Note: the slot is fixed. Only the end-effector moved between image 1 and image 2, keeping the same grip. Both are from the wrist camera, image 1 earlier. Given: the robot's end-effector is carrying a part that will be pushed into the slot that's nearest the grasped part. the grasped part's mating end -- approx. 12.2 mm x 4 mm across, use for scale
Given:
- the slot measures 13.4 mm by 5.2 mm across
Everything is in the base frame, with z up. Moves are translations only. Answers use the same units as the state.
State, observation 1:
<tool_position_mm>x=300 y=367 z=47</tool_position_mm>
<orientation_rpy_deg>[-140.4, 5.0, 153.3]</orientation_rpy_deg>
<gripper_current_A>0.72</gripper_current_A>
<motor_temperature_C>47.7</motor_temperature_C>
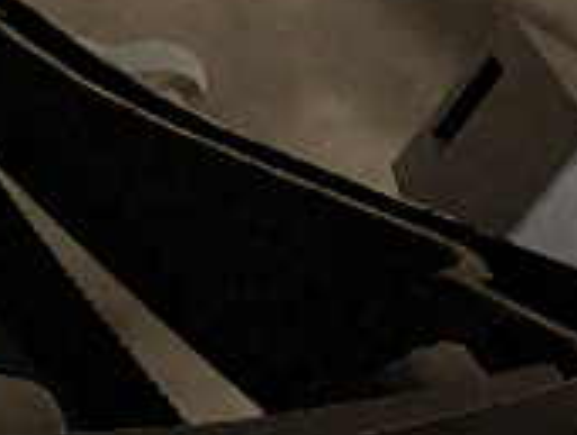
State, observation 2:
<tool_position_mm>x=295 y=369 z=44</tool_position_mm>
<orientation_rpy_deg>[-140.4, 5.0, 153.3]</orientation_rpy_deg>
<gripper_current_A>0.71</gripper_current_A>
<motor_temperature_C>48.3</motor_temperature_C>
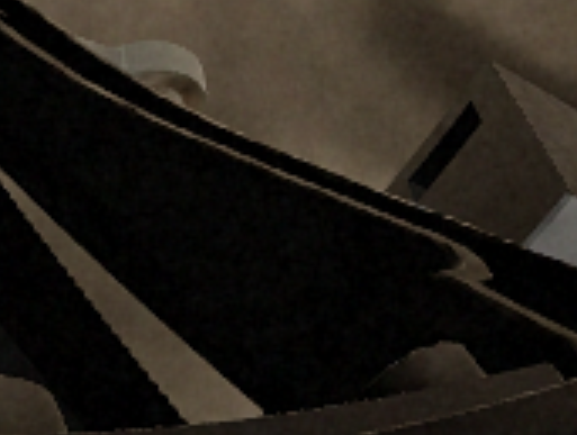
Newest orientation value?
[-140.4, 5.0, 153.3]
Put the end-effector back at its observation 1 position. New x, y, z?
x=300 y=367 z=47
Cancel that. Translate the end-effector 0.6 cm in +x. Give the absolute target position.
x=301 y=369 z=44
